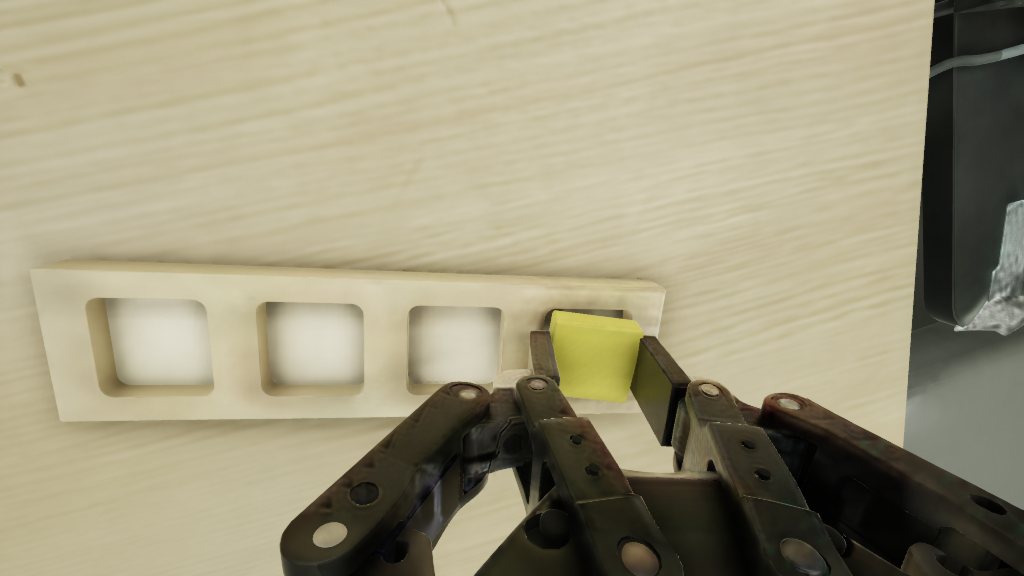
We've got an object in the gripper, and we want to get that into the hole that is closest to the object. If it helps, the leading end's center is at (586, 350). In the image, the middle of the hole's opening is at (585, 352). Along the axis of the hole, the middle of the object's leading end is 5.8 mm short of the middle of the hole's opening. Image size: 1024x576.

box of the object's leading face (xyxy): [539, 309, 636, 388]
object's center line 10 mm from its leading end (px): (592, 363)
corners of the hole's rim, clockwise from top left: (545, 307), (634, 310), (621, 393), (536, 394)
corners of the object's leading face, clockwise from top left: (552, 309), (636, 319), (619, 388), (539, 379)
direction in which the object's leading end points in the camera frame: [-0.03, -0.32, 0.95]
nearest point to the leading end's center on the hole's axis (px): (589, 358)
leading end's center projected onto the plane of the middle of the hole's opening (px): (582, 344)

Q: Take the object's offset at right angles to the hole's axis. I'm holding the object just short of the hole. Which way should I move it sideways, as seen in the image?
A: Right.

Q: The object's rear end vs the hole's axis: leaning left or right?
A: left

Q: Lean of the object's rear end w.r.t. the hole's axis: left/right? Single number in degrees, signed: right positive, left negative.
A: -7.2

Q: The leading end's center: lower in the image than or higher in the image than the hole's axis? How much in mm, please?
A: higher, 3.6 mm

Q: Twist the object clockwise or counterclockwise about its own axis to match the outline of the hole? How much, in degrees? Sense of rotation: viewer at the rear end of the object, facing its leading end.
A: counterclockwise, 3.7°

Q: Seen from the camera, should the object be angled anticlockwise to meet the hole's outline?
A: Yes

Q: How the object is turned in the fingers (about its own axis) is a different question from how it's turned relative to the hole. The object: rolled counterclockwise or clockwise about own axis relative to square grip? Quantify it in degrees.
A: clockwise, 5.6°

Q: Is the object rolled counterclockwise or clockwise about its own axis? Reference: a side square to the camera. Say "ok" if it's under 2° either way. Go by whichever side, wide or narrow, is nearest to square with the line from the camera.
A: clockwise
